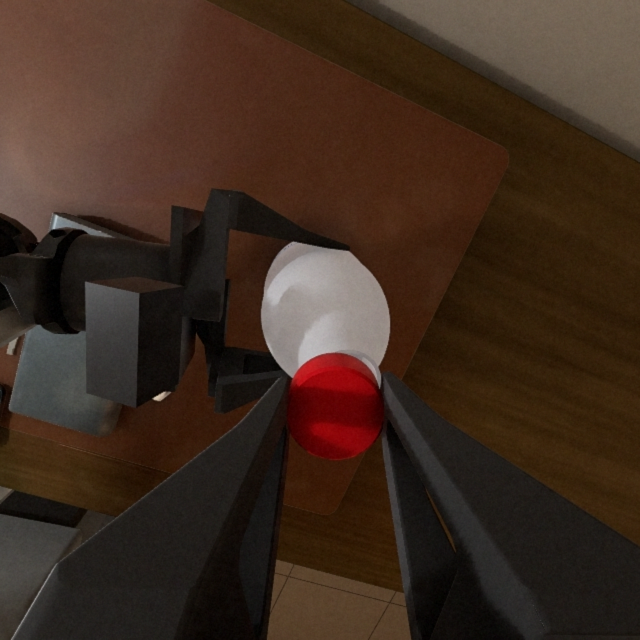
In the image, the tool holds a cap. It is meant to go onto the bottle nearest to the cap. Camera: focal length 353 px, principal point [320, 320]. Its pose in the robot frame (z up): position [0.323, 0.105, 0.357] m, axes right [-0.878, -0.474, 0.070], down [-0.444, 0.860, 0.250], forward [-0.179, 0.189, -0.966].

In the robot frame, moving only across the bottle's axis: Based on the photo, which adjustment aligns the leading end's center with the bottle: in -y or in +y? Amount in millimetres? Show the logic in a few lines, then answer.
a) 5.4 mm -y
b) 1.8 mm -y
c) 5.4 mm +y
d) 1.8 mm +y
Move right ≈ 5.3 mm, along [-0.72, -0.69, 0.00]
Move away from the camera ≈ -2.4 mm, along [-0.69, 0.72, 0.00]
y: 5.3 × -0.69 + -2.4 × 0.72 = -5.4 mm
=> a

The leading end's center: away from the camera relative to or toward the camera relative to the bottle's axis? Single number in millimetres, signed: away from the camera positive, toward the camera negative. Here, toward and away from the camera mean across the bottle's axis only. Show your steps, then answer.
Leading end at [334, 395], bottle at [346, 382]
Gap along the axis ≈ 2.2 mm
Pushed straight on, it lands at [333, 392]
Its miss has a component of 6.2 px away from the camera
Scale that way ≈ 2.61 px/mm
Offset = 6.2 / 2.61 = 2.4 mm
=> 2.4

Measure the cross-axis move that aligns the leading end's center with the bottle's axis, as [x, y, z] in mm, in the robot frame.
[-2.2, -5.4, 0.0]

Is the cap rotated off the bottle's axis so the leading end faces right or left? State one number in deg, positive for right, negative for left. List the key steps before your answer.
Leading end at [334, 395]
10 mm back along its center line: [335, 408]
If it were straight, that would be at [337, 410]
The difference has a component of 1.9 px left
At about 3.15 px/mm, that's 1.9 / 3.15 = 0.6 mm
Its rear end leans asin(0.6 / 10) = 3° that way, so its leading end points right
=> 3

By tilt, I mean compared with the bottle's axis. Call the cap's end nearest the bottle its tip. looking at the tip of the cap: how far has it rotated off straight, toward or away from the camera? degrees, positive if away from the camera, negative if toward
+5°

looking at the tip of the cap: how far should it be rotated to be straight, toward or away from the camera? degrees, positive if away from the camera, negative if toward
-5°

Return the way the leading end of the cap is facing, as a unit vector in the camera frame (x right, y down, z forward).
[0.01, -0.18, 0.98]

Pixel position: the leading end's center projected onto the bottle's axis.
[347, 385]
